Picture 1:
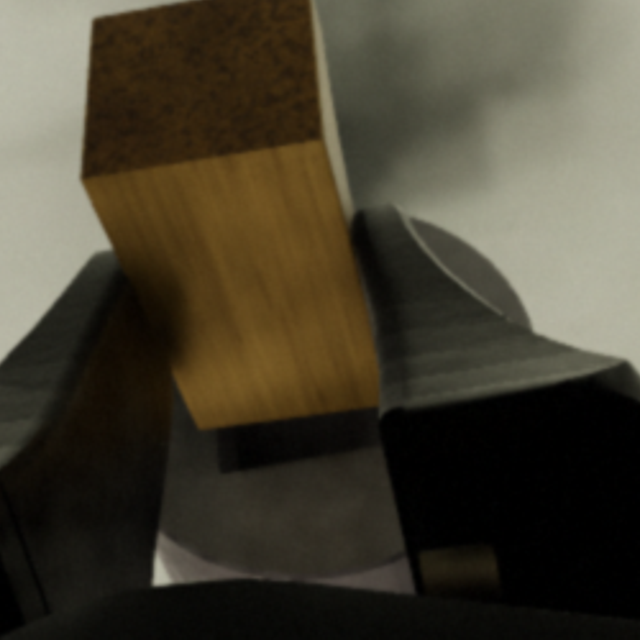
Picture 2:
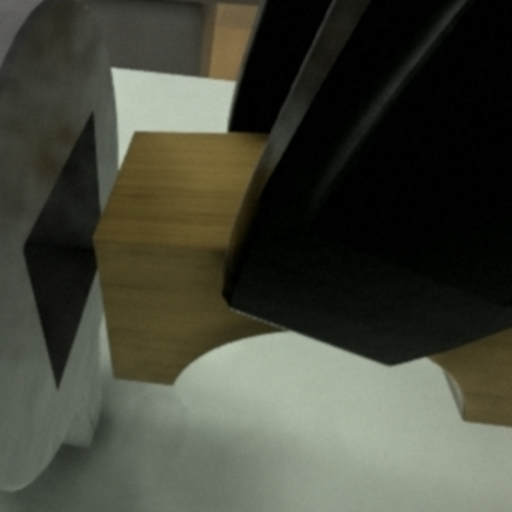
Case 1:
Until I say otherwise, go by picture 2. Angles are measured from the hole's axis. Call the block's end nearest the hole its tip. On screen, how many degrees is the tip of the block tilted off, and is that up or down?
3°, down

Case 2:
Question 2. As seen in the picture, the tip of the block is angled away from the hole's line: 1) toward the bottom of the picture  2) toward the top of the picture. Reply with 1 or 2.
1

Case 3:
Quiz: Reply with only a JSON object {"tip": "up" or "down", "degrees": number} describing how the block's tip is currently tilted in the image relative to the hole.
{"tip": "down", "degrees": 3}

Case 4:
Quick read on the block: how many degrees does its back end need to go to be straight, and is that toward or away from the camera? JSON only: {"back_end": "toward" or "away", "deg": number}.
{"back_end": "away", "deg": 2}

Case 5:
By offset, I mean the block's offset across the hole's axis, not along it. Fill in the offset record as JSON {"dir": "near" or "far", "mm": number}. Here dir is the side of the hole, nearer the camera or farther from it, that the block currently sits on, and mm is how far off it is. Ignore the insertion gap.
{"dir": "far", "mm": 2.8}
